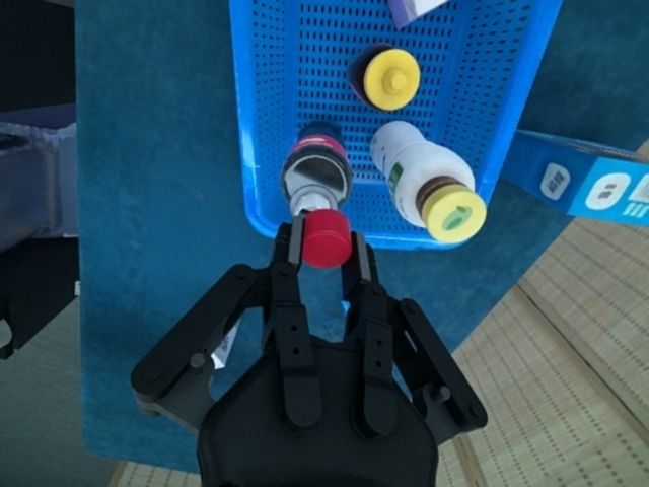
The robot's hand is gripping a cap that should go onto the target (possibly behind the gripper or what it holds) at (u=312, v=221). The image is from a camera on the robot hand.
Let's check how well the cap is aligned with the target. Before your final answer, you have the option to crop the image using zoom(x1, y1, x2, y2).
zoom(270, 160, 380, 270)
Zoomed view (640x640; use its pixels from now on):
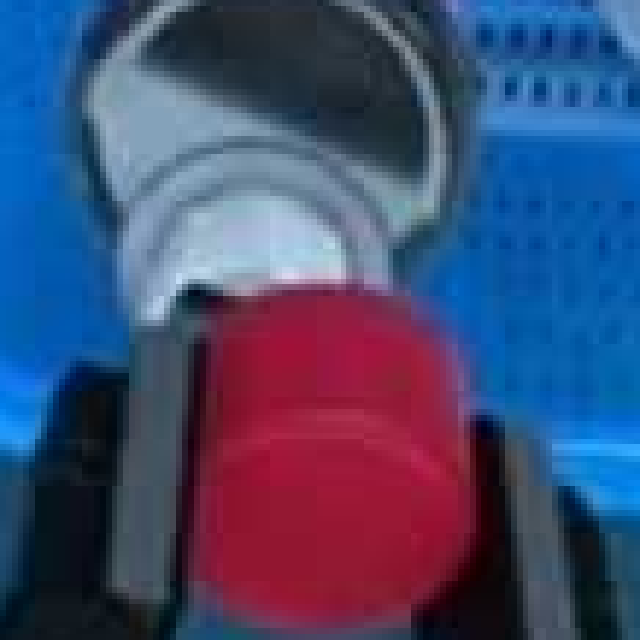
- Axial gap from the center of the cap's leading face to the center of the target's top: 9.8 mm

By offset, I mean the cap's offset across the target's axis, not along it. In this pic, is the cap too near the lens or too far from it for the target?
Too near

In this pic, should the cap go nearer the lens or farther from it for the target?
Farther
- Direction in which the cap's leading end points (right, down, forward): [0.00, -0.70, 0.71]
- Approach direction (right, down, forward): [0.01, -0.51, 0.86]

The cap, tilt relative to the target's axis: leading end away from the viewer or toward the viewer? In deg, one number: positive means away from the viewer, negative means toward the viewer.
-14

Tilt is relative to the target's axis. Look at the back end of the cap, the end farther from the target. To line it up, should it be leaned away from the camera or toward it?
Toward it

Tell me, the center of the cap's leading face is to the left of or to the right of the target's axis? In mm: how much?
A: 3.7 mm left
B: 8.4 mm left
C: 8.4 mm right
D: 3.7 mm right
C
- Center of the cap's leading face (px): [320, 395]
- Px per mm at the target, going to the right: 9.1
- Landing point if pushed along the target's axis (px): [321, 354]
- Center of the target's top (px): [245, 358]
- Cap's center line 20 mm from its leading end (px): [321, 534]
